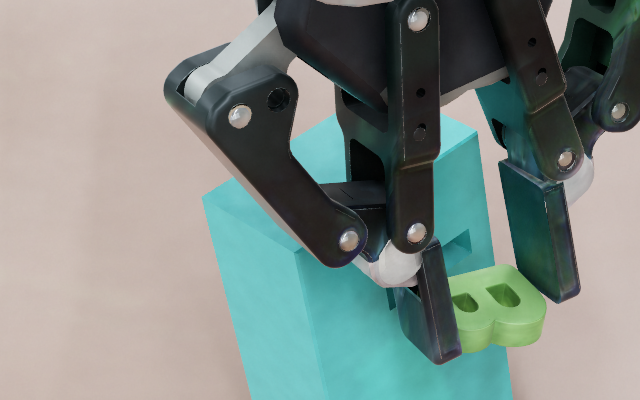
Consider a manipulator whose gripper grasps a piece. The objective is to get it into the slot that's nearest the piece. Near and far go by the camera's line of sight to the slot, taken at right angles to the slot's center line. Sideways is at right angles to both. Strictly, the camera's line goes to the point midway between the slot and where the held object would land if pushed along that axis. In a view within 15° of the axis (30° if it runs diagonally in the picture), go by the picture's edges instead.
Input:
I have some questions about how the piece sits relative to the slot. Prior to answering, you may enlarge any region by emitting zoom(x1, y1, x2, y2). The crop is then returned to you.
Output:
zoom(340, 140, 590, 390)
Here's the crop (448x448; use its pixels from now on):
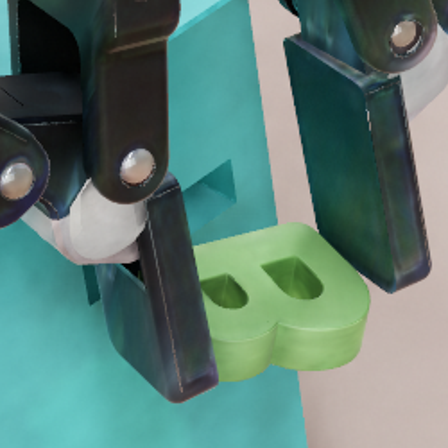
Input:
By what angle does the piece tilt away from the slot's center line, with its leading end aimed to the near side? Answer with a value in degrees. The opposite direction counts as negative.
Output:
-5
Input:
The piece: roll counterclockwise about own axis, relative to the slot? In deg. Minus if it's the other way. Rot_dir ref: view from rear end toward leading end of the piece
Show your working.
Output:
Across its leading end, its midline runs from [131, 281] to [298, 239]
Matched to the slot, that would run from [130, 298] to [299, 222]
So it's rolled about 13° clockwise
Final answer: -13
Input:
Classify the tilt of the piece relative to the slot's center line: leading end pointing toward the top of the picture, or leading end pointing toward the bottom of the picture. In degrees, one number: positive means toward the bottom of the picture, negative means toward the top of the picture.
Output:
-15
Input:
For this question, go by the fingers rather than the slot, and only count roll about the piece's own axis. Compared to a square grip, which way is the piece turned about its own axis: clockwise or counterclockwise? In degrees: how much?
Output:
Clockwise, 13°
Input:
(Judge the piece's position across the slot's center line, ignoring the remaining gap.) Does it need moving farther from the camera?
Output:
Yes.
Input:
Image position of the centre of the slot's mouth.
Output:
[160, 231]
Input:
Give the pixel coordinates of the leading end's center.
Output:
[215, 259]
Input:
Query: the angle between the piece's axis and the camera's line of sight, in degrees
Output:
50°
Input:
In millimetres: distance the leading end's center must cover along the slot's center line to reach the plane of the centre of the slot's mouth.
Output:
13.2 mm
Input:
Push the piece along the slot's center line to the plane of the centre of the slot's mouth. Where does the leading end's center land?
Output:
[155, 226]
